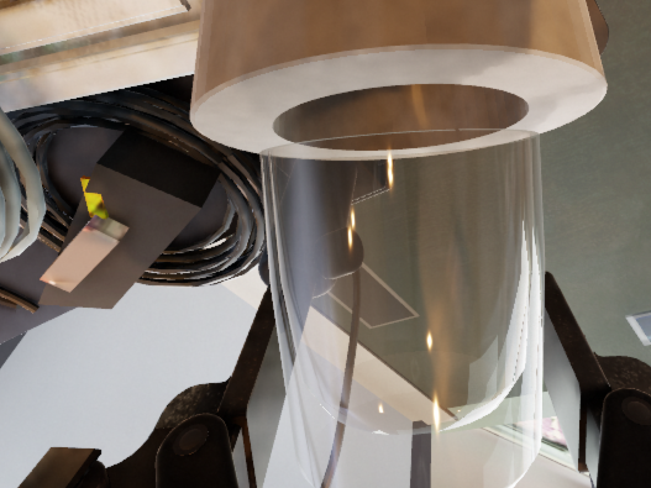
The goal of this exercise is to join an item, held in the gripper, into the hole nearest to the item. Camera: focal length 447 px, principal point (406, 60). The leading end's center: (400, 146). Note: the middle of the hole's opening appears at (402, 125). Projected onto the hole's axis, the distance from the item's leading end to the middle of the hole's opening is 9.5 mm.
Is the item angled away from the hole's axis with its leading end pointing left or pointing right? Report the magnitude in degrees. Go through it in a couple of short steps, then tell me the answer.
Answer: Leading end at (400, 146)
50 mm back along its center line: (412, 343)
If it were straight, that would be at (414, 350)
The difference has a component of 1.7 px left
At about 3.98 px/mm, that's 1.7 / 3.98 = 0.4 mm
Its back end leans asin(0.4 / 50) = 0° that way
Final answer: 0 deg
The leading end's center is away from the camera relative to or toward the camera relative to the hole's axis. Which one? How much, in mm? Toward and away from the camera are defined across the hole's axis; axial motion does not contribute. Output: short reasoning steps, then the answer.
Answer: Leading end at (400, 146), hole at (402, 125)
Gap along the axis ≈ 9.5 mm
Pushed straight in, it lands at (398, 114)
Its miss has a component of 11.0 px toward the camera
Scale that way ≈ 0.82 px/mm
Offset = 11.0 / 0.82 = 13.4 mm
Final answer: toward, 13.4 mm
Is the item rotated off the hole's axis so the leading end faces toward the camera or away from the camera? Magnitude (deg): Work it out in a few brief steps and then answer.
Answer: Leading end at (400, 146)
50 mm back along its center line: (412, 343)
If it were straight, that would be at (414, 350)
The difference has a component of 5.1 px away from the camera
At about 0.87 px/mm, that's 5.1 / 0.87 = 5.9 mm
Its back end leans asin(5.9 / 50) = 7° that way, so its leading end points toward the camera
Final answer: toward, 7 deg
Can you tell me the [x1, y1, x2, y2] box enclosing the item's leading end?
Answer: [259, 128, 538, 158]
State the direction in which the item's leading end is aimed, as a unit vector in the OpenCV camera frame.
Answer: [-0.07, -0.96, 0.26]
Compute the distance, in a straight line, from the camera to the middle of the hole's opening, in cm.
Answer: 14.6 cm
